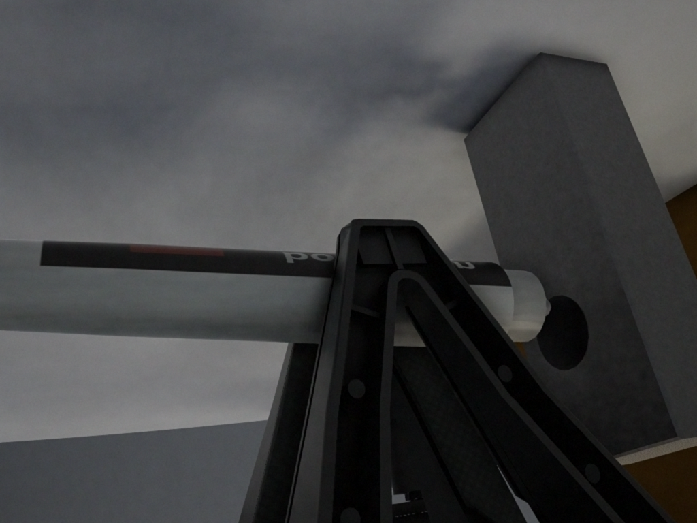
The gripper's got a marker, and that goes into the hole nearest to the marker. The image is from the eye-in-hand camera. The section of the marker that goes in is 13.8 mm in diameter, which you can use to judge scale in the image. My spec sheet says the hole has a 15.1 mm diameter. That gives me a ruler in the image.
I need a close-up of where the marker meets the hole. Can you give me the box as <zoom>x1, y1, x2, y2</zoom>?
<zoom>330, 80, 660, 410</zoom>
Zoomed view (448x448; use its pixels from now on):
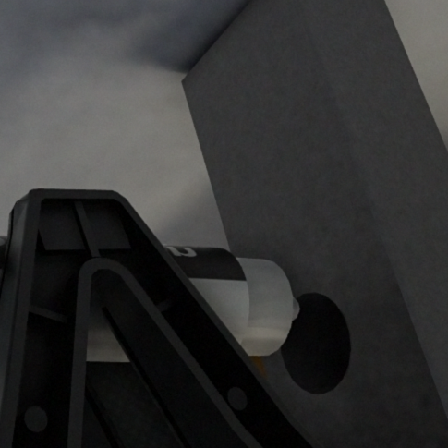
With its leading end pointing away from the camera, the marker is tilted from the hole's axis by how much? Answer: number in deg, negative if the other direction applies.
-2
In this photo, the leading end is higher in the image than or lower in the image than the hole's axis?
Higher
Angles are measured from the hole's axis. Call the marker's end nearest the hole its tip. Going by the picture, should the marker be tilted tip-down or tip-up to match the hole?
tip-up
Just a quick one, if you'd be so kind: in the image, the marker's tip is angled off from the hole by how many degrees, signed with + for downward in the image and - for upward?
+3°
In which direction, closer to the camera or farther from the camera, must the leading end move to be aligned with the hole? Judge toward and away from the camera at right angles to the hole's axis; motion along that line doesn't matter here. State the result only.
Farther
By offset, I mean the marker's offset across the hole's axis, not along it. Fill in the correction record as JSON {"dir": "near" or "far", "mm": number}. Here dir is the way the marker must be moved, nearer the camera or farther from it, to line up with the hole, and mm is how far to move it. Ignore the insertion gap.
{"dir": "far", "mm": 1.6}
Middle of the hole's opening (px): [313, 343]
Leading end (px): [296, 308]
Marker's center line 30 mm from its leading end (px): [114, 301]
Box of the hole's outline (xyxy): [280, 292, 350, 394]
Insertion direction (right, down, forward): [0.91, 0.01, 0.41]
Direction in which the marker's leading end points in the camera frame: [0.92, 0.06, 0.38]
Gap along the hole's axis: 4.3 mm
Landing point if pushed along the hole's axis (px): [318, 308]
